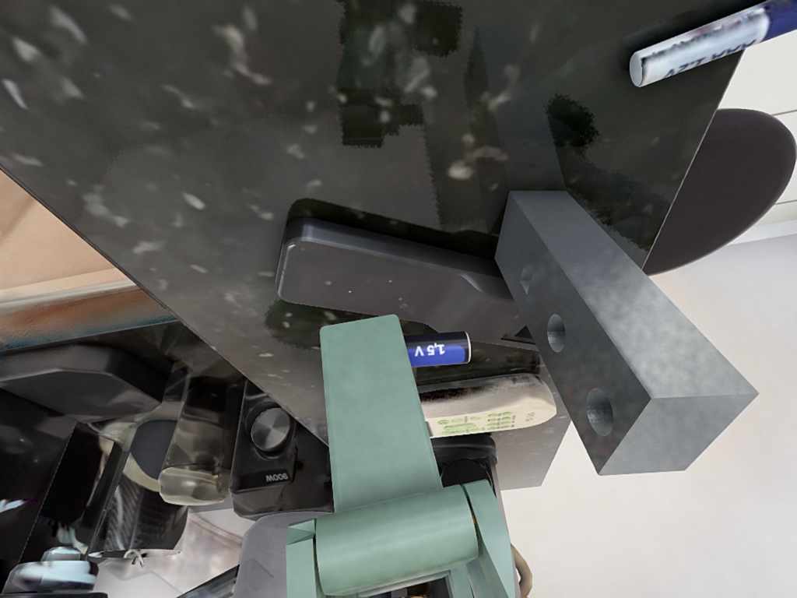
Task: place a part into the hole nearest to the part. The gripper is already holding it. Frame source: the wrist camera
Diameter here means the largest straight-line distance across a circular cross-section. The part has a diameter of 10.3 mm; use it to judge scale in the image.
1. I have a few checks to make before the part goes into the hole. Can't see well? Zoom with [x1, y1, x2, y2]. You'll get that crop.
[390, 220, 620, 450]
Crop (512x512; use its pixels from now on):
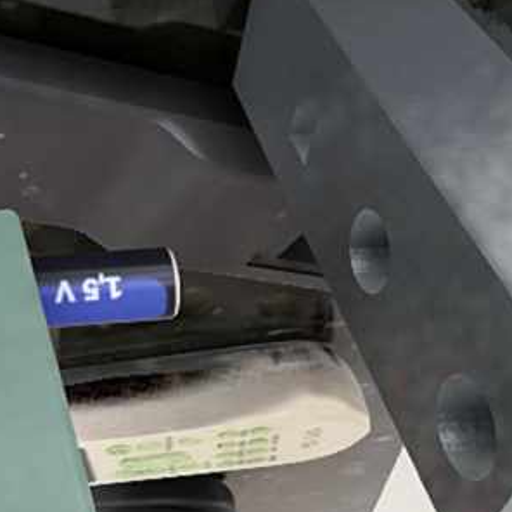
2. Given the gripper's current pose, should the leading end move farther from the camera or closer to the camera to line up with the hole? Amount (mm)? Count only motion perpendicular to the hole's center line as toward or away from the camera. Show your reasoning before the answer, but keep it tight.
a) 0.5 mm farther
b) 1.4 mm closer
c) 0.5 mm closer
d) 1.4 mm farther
Leading end at (173,282), hole at (368,251)
Gap along the axis ≈ 28.8 mm
Pushed straight in, it lands at (366,275)
Its miss has a component of 4.6 px farther from the camera
Scale that way ≈ 3.2 px/mm
Offset = 4.6 / 3.2 = 1.4 mm
So: b
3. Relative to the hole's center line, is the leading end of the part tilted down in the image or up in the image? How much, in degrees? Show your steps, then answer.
Leading end at (173,282)
10 mm back along its center line: (105,287)
If it were straight, that would be at (105,284)
The difference has a component of 2.9 px down in the image
At about 7.03 px/mm, that's 2.9 / 7.03 = 0.4 mm
Its rear end leans asin(0.4 / 10) = 2° that way, so its leading end points up in the image
So: 2° up
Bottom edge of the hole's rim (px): (372,294)
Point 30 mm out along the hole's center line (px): (167,257)
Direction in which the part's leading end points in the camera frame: [1.00, -0.07, 0.04]
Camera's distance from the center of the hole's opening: 13.9 cm
